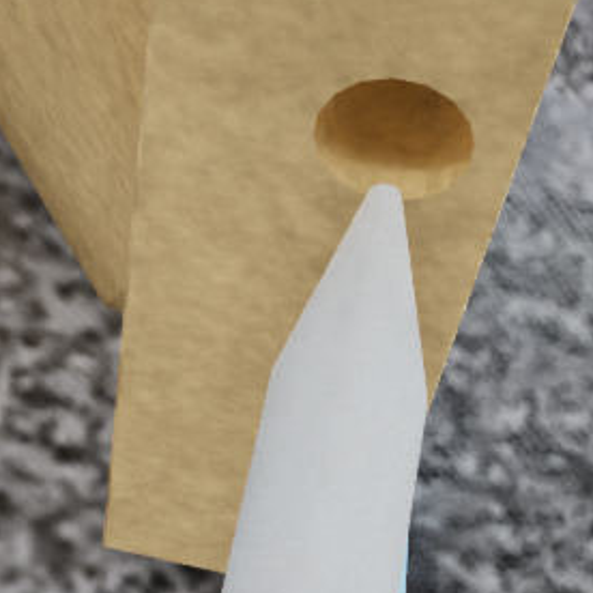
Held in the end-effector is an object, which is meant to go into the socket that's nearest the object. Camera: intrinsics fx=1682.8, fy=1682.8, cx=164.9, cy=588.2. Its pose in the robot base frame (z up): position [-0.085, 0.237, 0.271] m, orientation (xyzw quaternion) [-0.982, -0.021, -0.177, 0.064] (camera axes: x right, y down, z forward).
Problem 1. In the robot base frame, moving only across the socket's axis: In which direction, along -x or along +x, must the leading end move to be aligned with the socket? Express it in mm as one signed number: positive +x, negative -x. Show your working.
Move right ≈ -0.2 mm, along [0.90, -0.18, 0.40]
Move to the far side ≈ 2.2 mm, along [0.30, -0.39, -0.87]
x: -0.2 × 0.9 + 2.2 × 0.3 = 0.5 mm
So: +0.5
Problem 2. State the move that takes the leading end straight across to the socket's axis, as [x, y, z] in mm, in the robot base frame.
[0.5, -0.8, -1.9]
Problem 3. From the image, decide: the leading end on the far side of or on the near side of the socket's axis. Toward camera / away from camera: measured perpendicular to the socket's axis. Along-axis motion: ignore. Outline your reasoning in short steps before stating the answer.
Leading end at [384, 195], socket at [393, 141]
Gap along the axis ≈ 9.0 mm
Pushed straight in, it lands at [398, 124]
Its miss has a component of 17.7 px to the near side
Scale that way ≈ 8.23 px/mm
Offset = 17.7 / 8.23 = 2.2 mm
So: near side
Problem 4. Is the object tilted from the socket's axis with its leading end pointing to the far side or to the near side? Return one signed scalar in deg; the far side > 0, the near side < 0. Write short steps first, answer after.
Leading end at [384, 195]
30 mm back along its center line: [332, 472]
If it were straight, that would be at [331, 467]
The difference has a component of 5.0 px to the far side
At about 7.27 px/mm, that's 5.0 / 7.27 = 0.7 mm
Its rear end leans asin(0.7 / 30) = 1° that way, so its leading end points to the near side
So: -1
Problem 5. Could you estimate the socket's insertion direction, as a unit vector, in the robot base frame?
[0.31, 0.90, -0.30]
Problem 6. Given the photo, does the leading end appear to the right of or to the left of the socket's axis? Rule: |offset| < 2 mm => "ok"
ok
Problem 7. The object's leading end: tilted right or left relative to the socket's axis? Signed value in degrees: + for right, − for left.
0
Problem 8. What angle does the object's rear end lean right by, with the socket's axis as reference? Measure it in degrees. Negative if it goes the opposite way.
0
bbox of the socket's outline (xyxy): [314, 79, 473, 199]
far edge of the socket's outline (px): [382, 199]
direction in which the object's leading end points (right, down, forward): [0.20, -0.85, 0.48]
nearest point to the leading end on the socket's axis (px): [379, 212]
